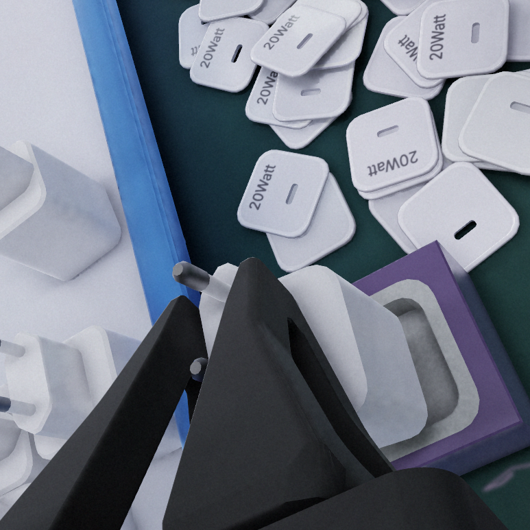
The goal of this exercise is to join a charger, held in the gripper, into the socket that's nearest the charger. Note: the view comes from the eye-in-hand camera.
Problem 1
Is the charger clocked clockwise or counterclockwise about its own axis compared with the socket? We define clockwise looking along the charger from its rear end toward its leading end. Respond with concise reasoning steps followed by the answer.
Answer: Across its leading end, its midline runs from [337, 325] to [372, 451]
Matched to the socket, that would run from [332, 327] to [378, 448]
So it's rolled about 6° clockwise
=> Clockwise
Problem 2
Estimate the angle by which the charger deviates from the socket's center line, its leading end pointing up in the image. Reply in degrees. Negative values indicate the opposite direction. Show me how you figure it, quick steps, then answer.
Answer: Leading end at [354, 385]
50 mm back along its center line: [265, 349]
If it were straight, that would be at [261, 345]
The difference has a component of 2.3 px down in the image
At about 5.04 px/mm, that's 2.3 / 5.04 = 0.5 mm
Its rear end leans asin(0.5 / 50) = 1° that way, so its leading end points up in the image
=> 1
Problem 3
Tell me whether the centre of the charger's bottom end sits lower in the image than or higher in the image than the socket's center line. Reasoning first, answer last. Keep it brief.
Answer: Leading end at [354, 385], socket at [382, 374]
Gap along the axis ≈ 16.8 mm
Pushed straight in, it lands at [377, 396]
Its miss has a component of 21.5 px down in the image
Scale that way ≈ 3.74 px/mm
Offset = 21.5 / 3.74 = 5.7 mm
=> Lower
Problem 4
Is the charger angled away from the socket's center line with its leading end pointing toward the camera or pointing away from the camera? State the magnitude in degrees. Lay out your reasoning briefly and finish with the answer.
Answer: Leading end at [354, 385]
50 mm back along its center line: [265, 349]
If it were straight, that would be at [261, 345]
The difference has a component of 5.5 px toward the camera
At about 4.29 px/mm, that's 5.5 / 4.29 = 1.3 mm
Its rear end leans asin(1.3 / 50) = 1° that way, so its leading end points away from the camera
=> 1 degree away
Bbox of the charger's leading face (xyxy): [282, 303, 435, 470]
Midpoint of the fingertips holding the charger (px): [230, 296]
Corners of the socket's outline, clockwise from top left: [306, 344], [414, 289], [467, 408], [348, 462]
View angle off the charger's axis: 22 degrees
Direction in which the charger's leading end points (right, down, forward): [0.43, 0.33, 0.84]
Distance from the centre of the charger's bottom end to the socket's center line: 5.9 mm
